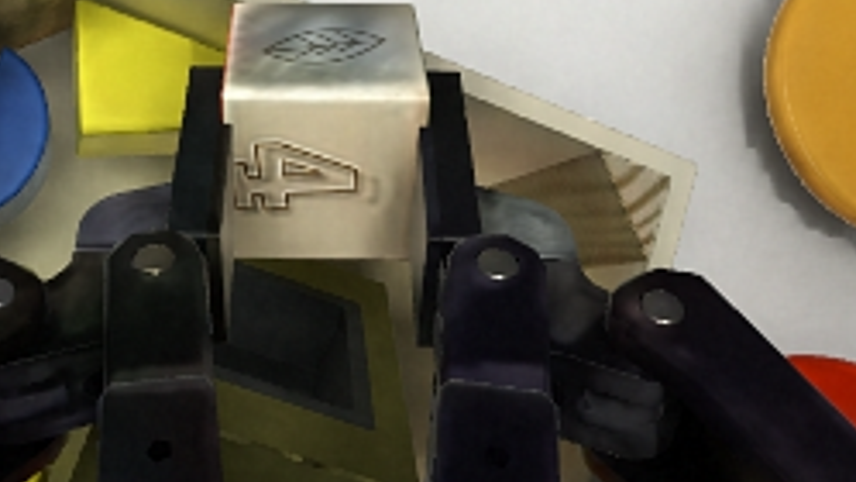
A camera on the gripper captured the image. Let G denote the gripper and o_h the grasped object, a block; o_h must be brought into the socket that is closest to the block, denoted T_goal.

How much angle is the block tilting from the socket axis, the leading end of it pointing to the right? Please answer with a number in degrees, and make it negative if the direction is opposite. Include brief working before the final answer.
Leading end at [319, 204]
20 mm back along its center line: [322, 99]
If it were straight, that would be at [367, 98]
The difference has a component of 40.0 px to the left
At about 6.39 px/mm, that's 40.0 / 6.39 = 6.3 mm
Its back end leans asin(6.3 / 20) = 18° that way, so its leading end points to the right
Answer: 18
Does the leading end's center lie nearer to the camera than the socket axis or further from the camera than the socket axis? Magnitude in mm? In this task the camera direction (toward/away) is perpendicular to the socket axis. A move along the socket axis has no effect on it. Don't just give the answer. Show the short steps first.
Leading end at [319, 204], socket at [262, 326]
Gap along the axis ≈ 25.6 mm
Pushed straight in, it lands at [263, 331]
Its miss has a component of 4.2 px nearer to the camera
Scale that way ≈ 2.9 px/mm
Offset = 4.2 / 2.9 = 1.4 mm
Answer: nearer, 1.4 mm
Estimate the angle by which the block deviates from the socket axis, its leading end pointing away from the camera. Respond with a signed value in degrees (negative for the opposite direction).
15
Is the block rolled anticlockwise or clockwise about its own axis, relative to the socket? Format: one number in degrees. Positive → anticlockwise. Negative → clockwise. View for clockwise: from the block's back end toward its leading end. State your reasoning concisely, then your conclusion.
Across its leading end, its midline runs from [230, 203] to [409, 205]
Matched to the socket, that would run from [230, 202] to [409, 206]
So it's rolled about 1° anticlockwise
Answer: 1
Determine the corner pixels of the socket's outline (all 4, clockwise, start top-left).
[182, 250], [344, 307], [354, 412], [165, 348]
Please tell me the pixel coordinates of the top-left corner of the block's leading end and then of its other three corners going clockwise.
[234, 154], [402, 155], [417, 263], [224, 261]
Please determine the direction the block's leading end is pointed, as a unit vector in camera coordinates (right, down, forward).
[0.00, 0.85, 0.52]
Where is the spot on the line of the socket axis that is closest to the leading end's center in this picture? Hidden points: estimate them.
[318, 200]
